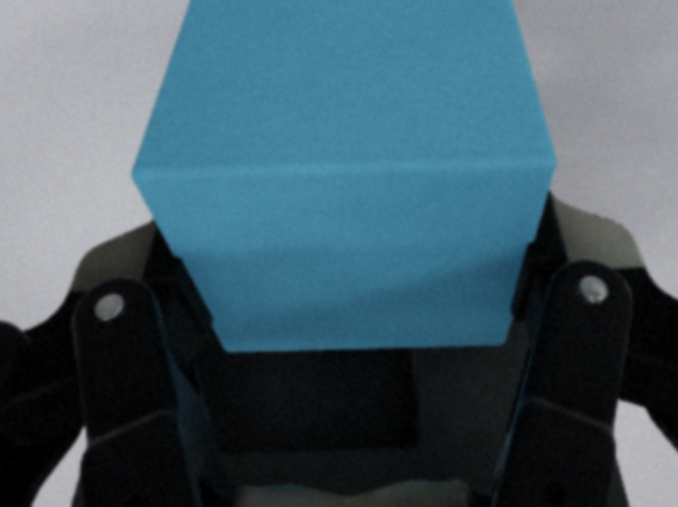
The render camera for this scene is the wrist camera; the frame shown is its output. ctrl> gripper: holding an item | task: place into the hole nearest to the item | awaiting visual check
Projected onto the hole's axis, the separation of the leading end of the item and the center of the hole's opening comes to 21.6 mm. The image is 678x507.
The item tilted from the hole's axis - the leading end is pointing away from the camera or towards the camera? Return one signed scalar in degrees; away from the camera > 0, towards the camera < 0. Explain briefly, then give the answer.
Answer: If it were straight, the item would be seen about 36° from end-on
It's seen about 34° from end-on
Its tail end leans 36 - 34 = 2° towards the camera, so its leading end points away from the camera
=> 2

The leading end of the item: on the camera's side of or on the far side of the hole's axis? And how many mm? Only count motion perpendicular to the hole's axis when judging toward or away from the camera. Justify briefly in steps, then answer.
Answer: Leading end at (364, 232), hole at (290, 319)
Gap along the axis ≈ 21.6 mm
Pushed straight in, it lands at (368, 278)
Its miss has a component of 25.5 px away from the camera
Scale that way ≈ 3.33 px/mm
Offset = 25.5 / 3.33 = 7.7 mm
=> far side, 7.7 mm

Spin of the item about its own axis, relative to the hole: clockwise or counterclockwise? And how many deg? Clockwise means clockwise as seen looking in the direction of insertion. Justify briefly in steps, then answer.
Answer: Across its leading end, its midline runs from (243, 236) to (487, 228)
Matched to the hole, that would run from (243, 237) to (486, 227)
So it's rolled about 1° clockwise
=> clockwise, 1°

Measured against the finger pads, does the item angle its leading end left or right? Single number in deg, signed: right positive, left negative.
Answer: 0

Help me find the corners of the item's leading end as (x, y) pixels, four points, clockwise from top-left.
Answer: (258, 145), (472, 138), (506, 347), (224, 354)

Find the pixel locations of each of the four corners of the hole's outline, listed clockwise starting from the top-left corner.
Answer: (192, 224), (406, 216), (422, 447), (137, 456)

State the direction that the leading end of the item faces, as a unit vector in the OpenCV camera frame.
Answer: [0.04, 0.66, 0.75]

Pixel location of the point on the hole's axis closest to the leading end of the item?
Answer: (278, 275)
